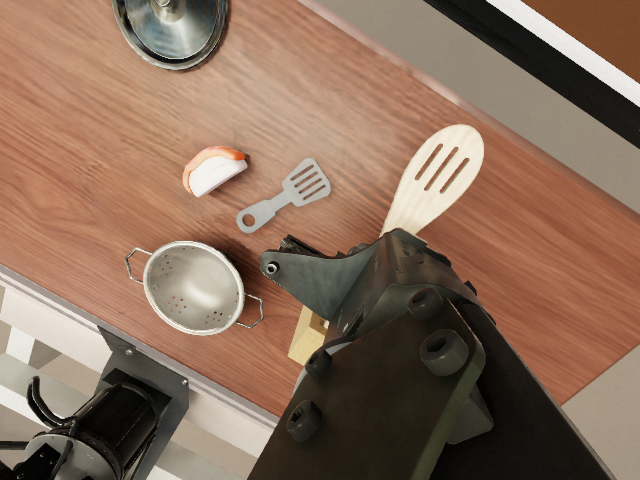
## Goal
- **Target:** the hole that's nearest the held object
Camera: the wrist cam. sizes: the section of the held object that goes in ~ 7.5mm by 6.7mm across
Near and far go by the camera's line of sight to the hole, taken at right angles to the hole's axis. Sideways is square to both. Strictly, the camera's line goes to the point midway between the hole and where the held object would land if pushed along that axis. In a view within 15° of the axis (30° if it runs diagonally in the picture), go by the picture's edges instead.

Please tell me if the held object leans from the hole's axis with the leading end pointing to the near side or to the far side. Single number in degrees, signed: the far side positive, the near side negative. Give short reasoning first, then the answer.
If it were straight, the held object would be seen about 59° from end-on
It's seen about 50° from end-on
Its back end leans 59 - 50 = 9° to the near side, so its leading end points to the far side
So: +9
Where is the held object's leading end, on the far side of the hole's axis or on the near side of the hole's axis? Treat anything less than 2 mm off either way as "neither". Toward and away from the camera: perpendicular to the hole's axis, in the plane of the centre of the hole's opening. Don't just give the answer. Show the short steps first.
Leading end at (328, 327), hole at (324, 324)
Gap along the axis ≈ 1.9 mm
Pushed straight in, it lands at (326, 328)
Its miss has a component of 2.3 px to the near side
Scale that way ≈ 0.74 px/mm
Offset = 2.3 / 0.74 = 3.1 mm
So: near side
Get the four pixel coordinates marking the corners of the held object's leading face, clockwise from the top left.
(324, 321), (333, 326), (331, 332), (322, 327)
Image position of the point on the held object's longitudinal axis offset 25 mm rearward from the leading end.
(345, 303)
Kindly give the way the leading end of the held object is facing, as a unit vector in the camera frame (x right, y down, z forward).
[-0.46, 0.78, 0.43]
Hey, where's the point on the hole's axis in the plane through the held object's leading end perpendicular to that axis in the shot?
(326, 322)
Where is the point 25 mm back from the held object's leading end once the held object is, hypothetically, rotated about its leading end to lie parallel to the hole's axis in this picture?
(347, 301)
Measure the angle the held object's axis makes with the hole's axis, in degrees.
9°
